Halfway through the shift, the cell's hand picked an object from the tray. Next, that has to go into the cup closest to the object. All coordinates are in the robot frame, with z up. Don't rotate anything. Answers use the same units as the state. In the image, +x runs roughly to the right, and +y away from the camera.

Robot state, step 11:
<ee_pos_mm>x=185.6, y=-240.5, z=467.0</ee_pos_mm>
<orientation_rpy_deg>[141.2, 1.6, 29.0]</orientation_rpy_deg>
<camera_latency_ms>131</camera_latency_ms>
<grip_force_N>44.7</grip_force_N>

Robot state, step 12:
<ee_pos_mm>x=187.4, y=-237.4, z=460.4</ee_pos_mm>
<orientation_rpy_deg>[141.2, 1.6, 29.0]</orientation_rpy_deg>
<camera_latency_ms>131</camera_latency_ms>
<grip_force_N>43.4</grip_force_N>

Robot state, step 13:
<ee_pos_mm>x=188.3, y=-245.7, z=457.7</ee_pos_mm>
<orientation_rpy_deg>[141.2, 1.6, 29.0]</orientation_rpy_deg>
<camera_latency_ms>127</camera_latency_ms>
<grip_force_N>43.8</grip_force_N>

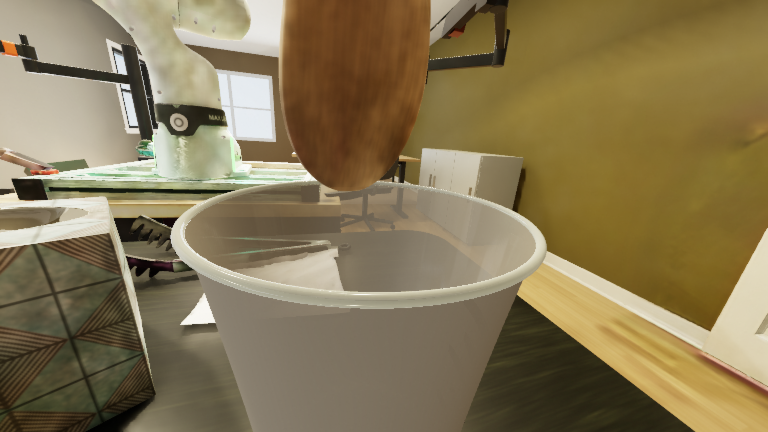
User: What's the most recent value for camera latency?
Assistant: 127 ms

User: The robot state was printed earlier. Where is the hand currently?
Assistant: x=188.3, y=-245.7, z=457.7

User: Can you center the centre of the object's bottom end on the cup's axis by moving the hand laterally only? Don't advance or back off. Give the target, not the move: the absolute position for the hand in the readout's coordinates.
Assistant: x=197.3, y=-259.2, z=457.7

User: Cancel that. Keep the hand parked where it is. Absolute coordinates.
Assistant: x=188.3, y=-245.7, z=457.7

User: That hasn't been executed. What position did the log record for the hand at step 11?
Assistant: x=185.6, y=-240.5, z=467.0
